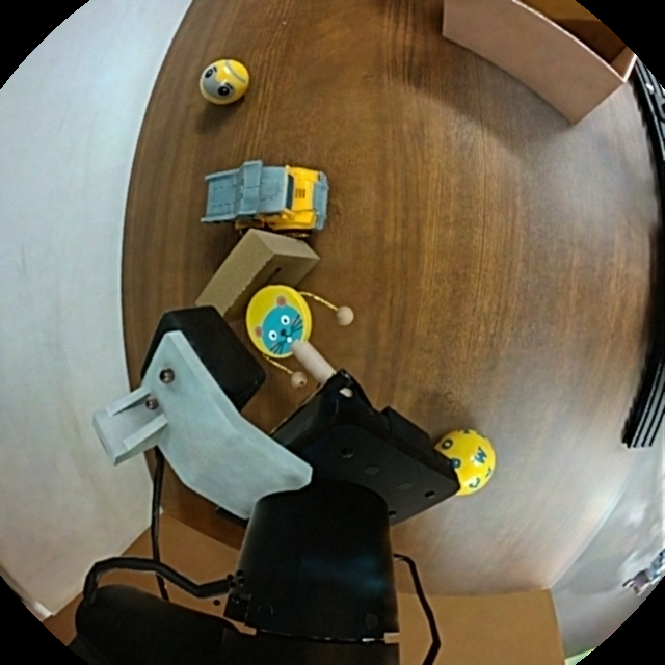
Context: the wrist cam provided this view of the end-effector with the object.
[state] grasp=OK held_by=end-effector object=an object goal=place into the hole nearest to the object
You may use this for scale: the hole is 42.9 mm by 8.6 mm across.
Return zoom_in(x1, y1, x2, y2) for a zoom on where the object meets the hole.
zoom_in(180, 260, 330, 410)
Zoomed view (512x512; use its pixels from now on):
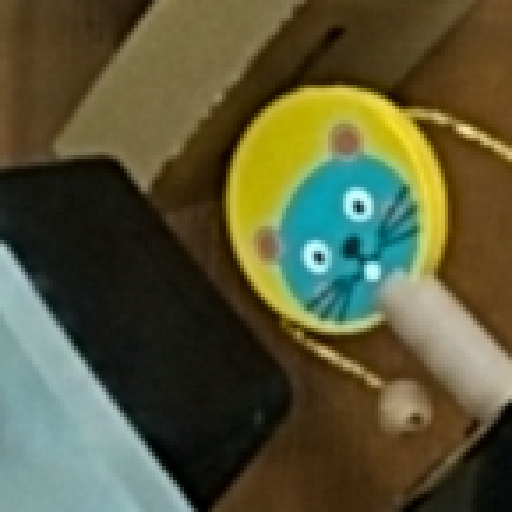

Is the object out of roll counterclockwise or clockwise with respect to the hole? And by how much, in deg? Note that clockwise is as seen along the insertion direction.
3° counterclockwise

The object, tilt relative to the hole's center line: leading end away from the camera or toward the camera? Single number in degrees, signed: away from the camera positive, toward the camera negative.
8

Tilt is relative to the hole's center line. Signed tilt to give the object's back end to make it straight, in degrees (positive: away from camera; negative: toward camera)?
+8°

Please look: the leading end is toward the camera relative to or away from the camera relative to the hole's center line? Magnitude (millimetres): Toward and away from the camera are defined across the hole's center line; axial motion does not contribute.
Can't tell exactly from this view: somewhere between 13.0 mm toward and 1.0 mm toward. A closer look or another angle would help.

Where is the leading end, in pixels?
[257, 127]

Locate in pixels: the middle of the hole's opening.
[280, 95]

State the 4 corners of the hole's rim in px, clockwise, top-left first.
[330, 27], [348, 27], [235, 157], [216, 161]

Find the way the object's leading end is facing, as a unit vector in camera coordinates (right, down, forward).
[-0.68, -0.71, 0.16]

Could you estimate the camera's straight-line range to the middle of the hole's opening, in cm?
22.1 cm

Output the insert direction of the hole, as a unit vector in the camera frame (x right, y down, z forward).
[-0.67, -0.74, 0.03]

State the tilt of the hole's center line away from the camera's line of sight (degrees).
72

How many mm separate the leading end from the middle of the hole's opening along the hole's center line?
4.5 mm

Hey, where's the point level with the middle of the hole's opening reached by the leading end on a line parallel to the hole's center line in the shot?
[245, 113]
